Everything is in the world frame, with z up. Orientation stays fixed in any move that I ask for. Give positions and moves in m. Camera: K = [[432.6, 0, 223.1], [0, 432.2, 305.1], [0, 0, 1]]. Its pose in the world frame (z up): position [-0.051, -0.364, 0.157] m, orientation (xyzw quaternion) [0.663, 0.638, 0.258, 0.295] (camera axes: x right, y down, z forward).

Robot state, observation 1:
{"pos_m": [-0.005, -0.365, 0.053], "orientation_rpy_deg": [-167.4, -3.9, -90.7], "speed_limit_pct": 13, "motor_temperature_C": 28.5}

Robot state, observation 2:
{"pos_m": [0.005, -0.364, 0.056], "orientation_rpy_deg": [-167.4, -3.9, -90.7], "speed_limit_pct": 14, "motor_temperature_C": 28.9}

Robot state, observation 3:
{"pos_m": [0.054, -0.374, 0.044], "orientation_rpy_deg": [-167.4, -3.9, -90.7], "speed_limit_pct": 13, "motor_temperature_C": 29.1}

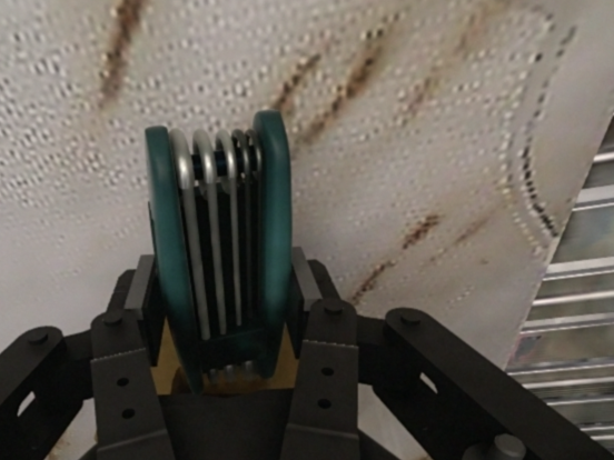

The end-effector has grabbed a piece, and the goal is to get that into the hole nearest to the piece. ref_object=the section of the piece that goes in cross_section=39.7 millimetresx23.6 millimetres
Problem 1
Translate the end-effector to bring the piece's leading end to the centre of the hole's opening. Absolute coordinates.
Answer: [0.066, -0.378, 0.045]

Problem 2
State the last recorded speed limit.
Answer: 13%
